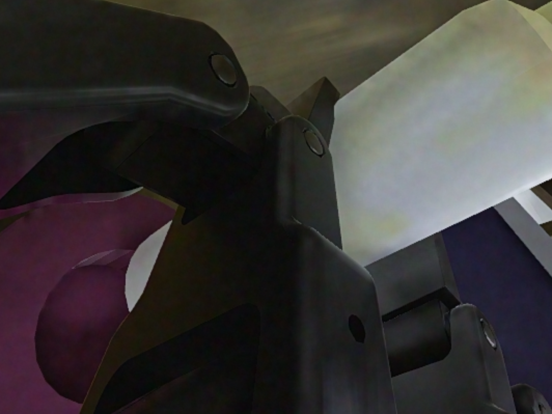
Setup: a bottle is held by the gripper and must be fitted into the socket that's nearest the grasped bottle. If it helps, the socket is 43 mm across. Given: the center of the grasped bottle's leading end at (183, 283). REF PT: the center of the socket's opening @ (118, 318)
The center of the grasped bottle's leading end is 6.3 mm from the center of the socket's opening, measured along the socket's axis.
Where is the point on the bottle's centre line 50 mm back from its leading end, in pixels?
(283, 225)
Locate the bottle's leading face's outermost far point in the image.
(226, 266)
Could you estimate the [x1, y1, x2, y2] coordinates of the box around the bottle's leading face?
[124, 227, 230, 349]
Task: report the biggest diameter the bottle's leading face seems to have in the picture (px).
122 px
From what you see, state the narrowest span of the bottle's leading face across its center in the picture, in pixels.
106 px
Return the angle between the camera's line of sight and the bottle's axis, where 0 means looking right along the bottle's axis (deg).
37.4°
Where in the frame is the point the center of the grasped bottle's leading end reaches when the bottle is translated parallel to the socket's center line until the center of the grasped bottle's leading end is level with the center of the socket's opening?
(173, 287)
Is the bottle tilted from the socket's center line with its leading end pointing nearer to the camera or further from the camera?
Nearer
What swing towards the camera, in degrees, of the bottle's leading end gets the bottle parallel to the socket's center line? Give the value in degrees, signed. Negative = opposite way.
-2.0
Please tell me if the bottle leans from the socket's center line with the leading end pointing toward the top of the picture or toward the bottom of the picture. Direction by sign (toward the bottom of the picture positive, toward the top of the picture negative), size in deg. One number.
4.9
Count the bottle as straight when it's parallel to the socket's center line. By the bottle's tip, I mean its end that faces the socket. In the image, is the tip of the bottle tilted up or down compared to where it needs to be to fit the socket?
down
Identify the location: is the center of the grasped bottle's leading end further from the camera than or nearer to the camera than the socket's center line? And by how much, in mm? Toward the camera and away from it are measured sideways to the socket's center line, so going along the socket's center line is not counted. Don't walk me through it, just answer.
Further, 20.2 mm
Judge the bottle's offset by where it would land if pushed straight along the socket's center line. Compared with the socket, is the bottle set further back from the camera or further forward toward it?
Further back
